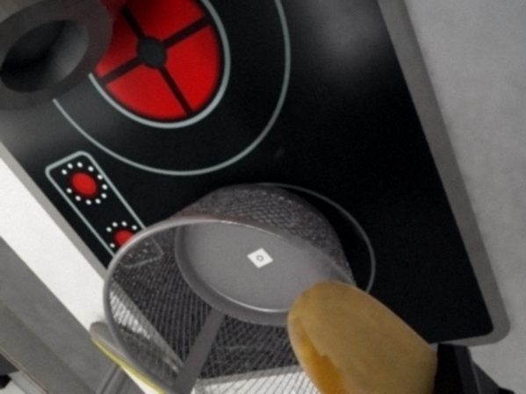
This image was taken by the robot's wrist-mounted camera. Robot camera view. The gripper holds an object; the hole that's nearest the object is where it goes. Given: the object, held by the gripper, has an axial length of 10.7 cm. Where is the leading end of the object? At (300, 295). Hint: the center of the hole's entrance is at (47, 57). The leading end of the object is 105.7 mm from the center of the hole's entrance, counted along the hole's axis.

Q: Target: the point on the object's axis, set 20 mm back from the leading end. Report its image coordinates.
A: (345, 338)

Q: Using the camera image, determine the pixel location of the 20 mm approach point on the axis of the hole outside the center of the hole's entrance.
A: (90, 106)

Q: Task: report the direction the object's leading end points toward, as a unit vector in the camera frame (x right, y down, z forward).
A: [-0.72, -0.69, 0.00]

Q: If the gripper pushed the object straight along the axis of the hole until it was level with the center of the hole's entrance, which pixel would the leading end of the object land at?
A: (87, 54)

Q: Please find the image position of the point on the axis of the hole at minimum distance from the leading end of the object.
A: (280, 323)

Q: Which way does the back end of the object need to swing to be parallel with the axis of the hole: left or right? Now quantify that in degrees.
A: 4.9° left

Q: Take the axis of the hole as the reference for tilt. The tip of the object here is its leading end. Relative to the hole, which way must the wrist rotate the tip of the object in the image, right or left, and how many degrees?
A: Right, 4.9 degrees

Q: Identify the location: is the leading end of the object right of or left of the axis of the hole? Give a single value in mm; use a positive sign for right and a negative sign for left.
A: +9.9

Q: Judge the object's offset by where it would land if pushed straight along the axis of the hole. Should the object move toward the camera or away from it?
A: toward

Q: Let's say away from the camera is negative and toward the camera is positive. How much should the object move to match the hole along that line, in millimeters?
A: +10.7 mm

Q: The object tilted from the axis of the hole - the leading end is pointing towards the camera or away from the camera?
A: Towards

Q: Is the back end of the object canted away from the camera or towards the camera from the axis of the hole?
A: Away
